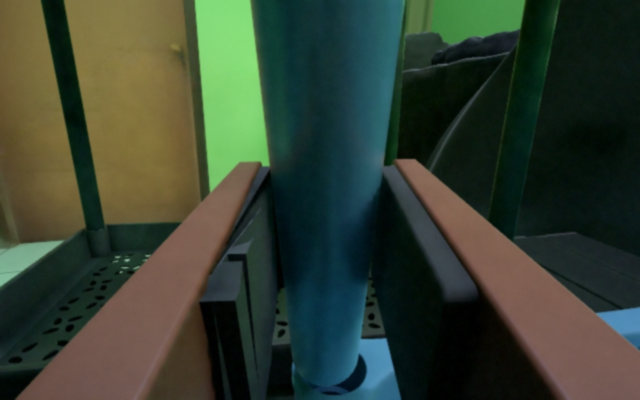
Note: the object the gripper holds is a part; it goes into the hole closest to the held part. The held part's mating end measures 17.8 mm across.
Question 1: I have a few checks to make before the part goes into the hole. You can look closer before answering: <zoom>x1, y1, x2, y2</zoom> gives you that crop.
<zoom>120, 20, 500, 400</zoom>
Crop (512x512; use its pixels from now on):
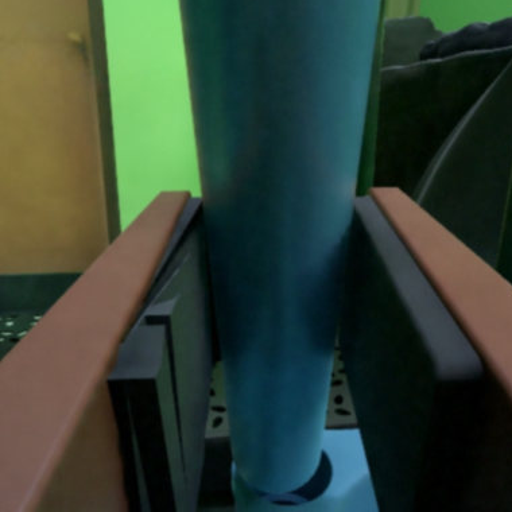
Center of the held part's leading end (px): (276, 451)
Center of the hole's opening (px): (286, 465)
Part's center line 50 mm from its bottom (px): (277, 241)
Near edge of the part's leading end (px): (274, 496)
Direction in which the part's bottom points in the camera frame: [0.00, 0.84, 0.55]
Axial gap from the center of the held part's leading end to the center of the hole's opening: 7.0 mm
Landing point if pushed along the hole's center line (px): (275, 480)
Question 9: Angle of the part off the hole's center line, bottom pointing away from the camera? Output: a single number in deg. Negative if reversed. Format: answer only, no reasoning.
16.6
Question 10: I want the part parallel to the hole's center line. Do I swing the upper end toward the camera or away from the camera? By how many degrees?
Away, 16.6°
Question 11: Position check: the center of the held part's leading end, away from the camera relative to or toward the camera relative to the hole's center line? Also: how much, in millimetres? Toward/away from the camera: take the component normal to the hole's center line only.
Toward, 4.0 mm
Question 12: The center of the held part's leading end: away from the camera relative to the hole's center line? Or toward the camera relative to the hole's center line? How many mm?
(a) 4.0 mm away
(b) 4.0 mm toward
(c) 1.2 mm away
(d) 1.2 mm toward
b
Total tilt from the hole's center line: 16.6°
